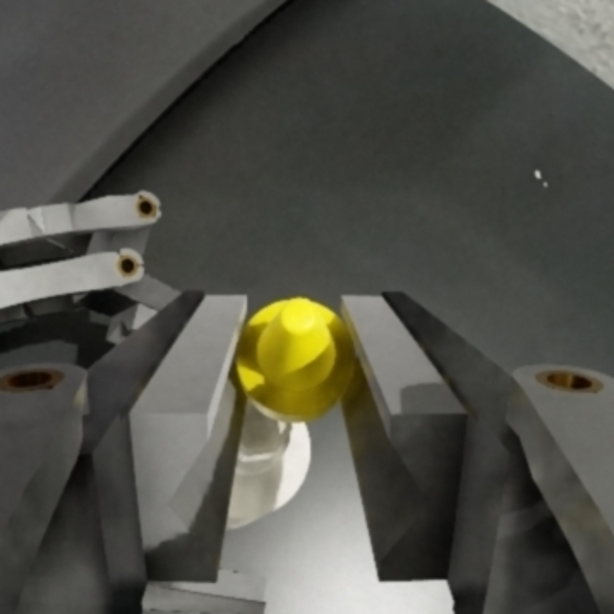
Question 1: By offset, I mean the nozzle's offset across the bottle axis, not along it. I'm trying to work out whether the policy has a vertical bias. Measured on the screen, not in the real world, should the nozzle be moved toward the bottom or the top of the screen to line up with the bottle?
Bottom
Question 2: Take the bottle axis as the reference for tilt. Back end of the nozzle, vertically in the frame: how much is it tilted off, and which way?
3°, down
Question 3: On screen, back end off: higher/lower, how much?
Lower, 3°
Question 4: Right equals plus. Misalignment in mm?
5.6 mm
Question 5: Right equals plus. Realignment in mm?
-5.6 mm
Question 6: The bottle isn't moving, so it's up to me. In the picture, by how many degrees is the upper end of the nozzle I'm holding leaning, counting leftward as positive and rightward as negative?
8°
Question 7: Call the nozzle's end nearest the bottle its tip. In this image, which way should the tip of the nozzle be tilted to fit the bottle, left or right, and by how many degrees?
Left, 8 degrees
